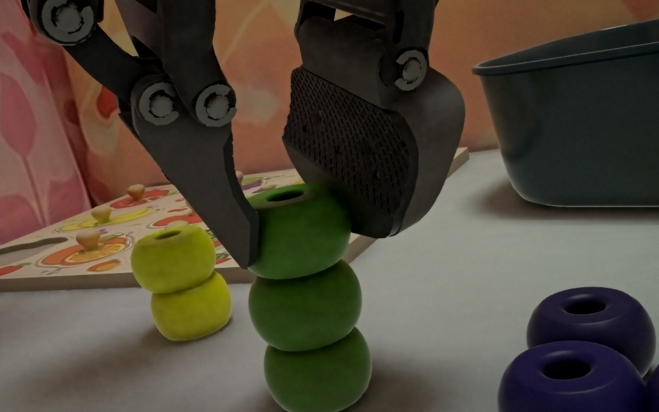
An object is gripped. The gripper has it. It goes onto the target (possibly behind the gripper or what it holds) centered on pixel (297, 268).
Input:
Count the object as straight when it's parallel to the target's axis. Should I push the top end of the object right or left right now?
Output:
Left

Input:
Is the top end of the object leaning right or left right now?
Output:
Right

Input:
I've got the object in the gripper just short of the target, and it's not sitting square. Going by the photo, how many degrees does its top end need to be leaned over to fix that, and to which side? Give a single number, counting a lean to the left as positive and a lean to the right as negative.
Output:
1.5°

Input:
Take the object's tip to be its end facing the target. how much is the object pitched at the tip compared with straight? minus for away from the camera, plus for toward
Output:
-1.8°

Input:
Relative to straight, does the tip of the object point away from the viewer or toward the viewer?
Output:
away

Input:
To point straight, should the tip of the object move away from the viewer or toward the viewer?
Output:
toward

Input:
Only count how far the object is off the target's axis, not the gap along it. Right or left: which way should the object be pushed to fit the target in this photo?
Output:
It should be pushed to the left.

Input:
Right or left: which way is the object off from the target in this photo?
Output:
It's off to the right.

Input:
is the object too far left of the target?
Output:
no

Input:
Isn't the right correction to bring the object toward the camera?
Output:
No
